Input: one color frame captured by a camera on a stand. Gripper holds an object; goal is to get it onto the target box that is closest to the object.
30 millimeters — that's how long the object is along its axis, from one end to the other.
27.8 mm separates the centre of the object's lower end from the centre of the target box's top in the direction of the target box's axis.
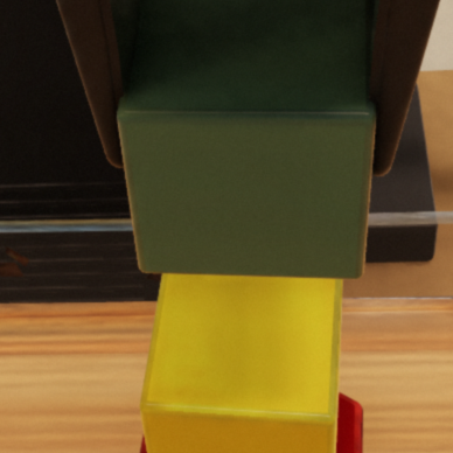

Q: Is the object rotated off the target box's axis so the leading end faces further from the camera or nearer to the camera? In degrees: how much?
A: further, 3 deg
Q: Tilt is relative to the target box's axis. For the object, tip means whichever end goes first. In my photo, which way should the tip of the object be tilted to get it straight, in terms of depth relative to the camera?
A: Toward the camera
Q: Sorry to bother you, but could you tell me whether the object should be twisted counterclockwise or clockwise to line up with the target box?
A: Clockwise
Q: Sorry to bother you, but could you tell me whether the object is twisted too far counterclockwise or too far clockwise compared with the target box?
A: Counterclockwise
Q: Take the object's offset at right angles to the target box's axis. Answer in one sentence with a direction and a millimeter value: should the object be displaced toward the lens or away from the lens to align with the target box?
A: It should be displaced 2 mm toward the lens.
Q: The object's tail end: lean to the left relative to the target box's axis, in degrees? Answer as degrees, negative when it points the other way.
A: 0
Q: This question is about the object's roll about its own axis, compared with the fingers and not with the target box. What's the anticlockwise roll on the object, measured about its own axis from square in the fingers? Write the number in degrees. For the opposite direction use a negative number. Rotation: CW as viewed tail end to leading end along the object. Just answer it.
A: 1
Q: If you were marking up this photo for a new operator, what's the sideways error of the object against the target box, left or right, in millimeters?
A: Right, 3 mm
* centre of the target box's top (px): (242, 333)
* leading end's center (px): (254, 196)
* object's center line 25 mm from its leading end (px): (251, 61)
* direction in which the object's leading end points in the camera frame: [0.12, 0.63, 0.77]
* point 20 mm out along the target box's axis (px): (237, 245)
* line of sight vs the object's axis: 41 deg
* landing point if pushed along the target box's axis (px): (259, 323)
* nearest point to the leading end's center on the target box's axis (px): (235, 207)
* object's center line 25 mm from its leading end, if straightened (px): (249, 54)
